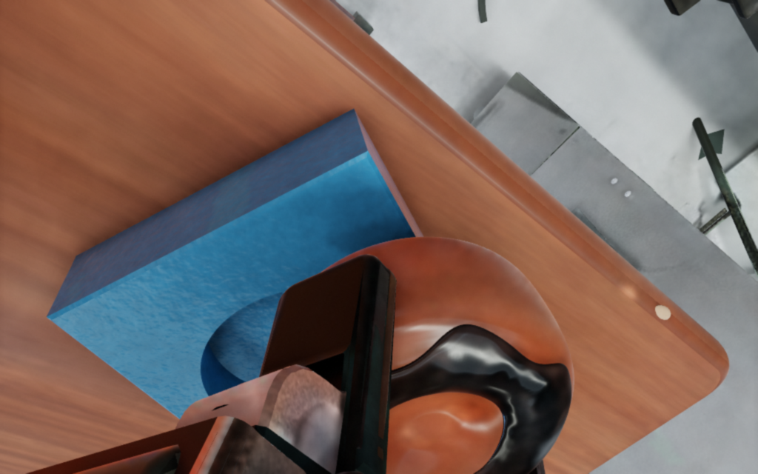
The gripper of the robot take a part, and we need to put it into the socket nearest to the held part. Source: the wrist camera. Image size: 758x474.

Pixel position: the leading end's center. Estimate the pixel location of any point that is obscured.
(408, 341)
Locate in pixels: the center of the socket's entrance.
(311, 368)
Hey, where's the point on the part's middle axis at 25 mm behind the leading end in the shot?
(433, 438)
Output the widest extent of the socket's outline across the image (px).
215 px
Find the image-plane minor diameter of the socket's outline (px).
144 px
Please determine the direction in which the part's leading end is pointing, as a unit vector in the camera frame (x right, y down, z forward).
[-0.14, -0.55, 0.82]
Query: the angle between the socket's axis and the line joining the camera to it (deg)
49 degrees
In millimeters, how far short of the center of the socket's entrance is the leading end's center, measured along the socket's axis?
24.4 mm
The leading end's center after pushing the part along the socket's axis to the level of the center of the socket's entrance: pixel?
(389, 273)
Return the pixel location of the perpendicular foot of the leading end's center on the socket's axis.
(317, 443)
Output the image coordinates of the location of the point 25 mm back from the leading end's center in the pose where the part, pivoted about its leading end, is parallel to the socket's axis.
(436, 440)
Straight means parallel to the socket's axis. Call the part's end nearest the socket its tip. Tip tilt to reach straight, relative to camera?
2° toward the camera.
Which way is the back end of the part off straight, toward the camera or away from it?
Toward the camera, by 2°.
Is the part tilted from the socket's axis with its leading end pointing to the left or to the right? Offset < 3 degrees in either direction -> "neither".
neither
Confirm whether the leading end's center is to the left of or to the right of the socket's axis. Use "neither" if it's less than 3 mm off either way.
Right
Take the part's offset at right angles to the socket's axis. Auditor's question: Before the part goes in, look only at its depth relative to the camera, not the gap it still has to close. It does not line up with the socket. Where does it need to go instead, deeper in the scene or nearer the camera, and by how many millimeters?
Deeper in the scene, 30.8 mm
